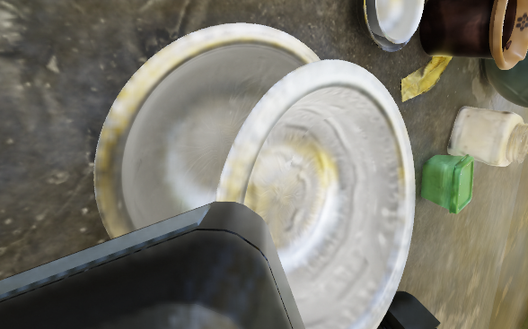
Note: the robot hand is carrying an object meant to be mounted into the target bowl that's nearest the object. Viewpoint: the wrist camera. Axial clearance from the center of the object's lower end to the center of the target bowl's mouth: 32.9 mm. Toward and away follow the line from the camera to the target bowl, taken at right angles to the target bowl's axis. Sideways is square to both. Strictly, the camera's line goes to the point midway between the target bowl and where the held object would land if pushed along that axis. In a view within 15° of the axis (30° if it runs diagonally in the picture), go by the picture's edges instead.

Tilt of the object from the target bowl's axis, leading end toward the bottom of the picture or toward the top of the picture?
down

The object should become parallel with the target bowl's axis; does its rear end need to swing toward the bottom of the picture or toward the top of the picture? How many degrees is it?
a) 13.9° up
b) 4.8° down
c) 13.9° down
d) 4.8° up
c

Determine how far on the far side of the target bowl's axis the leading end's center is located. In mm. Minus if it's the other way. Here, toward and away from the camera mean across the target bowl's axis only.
11.4

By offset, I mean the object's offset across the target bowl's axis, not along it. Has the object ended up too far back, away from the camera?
Yes

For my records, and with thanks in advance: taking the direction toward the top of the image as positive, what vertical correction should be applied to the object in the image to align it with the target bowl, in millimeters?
+8.9 mm

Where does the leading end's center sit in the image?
(280,193)

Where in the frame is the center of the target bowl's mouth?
(256,164)

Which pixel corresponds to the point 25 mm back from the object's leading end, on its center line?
(303,199)

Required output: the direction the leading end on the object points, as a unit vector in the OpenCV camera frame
[-0.65, 0.02, 0.76]

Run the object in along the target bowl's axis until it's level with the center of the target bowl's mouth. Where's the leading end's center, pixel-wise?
(259,178)

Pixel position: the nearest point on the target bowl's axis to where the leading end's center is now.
(277,177)

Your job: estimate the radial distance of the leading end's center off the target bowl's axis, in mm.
14.5
